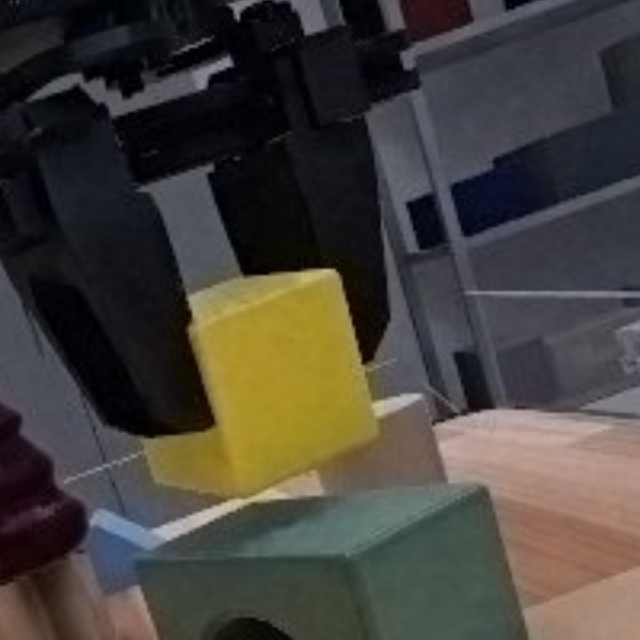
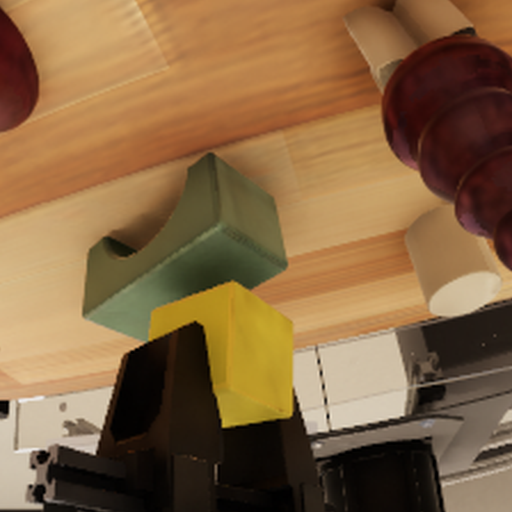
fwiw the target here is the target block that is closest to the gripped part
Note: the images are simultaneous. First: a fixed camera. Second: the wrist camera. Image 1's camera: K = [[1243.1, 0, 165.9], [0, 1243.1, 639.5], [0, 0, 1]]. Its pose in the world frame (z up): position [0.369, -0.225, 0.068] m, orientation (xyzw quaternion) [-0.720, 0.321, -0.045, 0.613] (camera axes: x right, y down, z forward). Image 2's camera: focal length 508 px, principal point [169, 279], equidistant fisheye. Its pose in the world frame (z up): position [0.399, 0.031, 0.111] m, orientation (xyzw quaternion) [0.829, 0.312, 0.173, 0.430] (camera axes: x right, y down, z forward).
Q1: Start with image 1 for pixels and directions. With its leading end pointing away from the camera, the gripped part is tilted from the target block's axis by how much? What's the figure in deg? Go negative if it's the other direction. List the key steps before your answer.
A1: If it were straight, the gripped part would be seen about 82° from end-on
It's seen about 75° from end-on
Its tail end leans 82 - 75 = 7° nearer to the camera, so its leading end points further from the camera
So: 7
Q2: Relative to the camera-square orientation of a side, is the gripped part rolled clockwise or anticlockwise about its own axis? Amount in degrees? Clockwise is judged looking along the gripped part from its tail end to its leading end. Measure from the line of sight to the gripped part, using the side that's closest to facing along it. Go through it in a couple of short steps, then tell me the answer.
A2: Across its leading end, its midline runs from [195, 494] to [330, 432]
Square to the camera, that would run from [182, 485] to [347, 439]
So it's rolled about 31° anticlockwise
So: anticlockwise, 31 degrees
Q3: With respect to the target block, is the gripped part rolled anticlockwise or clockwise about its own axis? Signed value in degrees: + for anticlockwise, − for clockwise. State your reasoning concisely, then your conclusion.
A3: Across its leading end, its midline runs from [195, 494] to [330, 432]
Matched to the target block, that would run from [199, 495] to [326, 432]
So it's rolled about 5° clockwise
So: -5
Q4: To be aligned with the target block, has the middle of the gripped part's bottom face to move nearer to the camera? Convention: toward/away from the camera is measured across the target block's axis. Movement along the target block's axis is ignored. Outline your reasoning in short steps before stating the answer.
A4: Image 1: leading end at [264, 462], target block at [290, 521]
Image 2: leading end at [223, 314], target block at [178, 296]
Let g be the gap along the axis, d the offset away from image 1's camera, and s the offset to the right in image 1
s ≈ -1.0 mm
In image 1 it looks 11.0 mm out along the axis: 0.98 g + 0.19 d = 11.0
In image 2 it looks 12.5 mm across the axis (right is positive): 0.98 d + 0.19 s = 12.5
Solving: g = 8.7 mm, d = 12.9 mm
So: yes
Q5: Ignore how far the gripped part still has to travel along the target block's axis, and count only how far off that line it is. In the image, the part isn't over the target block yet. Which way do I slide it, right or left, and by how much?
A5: Right, 1.0 mm
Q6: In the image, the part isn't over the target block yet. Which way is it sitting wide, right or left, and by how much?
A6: Left, 1.0 mm
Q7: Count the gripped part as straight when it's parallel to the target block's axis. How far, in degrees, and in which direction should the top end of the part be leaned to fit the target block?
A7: 3° to the left
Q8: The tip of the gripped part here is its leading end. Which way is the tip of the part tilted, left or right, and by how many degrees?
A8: Left, 3 degrees
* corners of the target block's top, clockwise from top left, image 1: [126, 558], [251, 499], [489, 477], [344, 551]
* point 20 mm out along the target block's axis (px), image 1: [252, 404]
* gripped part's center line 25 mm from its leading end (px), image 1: [226, 320]
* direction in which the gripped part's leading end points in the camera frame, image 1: [0.28, 0.89, 0.37]
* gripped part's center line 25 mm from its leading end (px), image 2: [219, 399]
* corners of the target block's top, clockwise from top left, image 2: [79, 319], [218, 224], [291, 269], [150, 347]
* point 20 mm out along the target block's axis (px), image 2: [180, 357]
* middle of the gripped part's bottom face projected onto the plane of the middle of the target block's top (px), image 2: [221, 288]
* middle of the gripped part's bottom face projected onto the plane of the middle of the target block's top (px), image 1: [280, 510]
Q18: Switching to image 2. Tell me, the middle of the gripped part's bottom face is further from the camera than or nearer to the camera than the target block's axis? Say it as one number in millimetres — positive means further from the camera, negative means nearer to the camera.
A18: -2.8
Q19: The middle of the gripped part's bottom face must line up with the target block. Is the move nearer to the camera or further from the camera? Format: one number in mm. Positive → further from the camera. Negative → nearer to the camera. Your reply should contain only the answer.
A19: 2.8
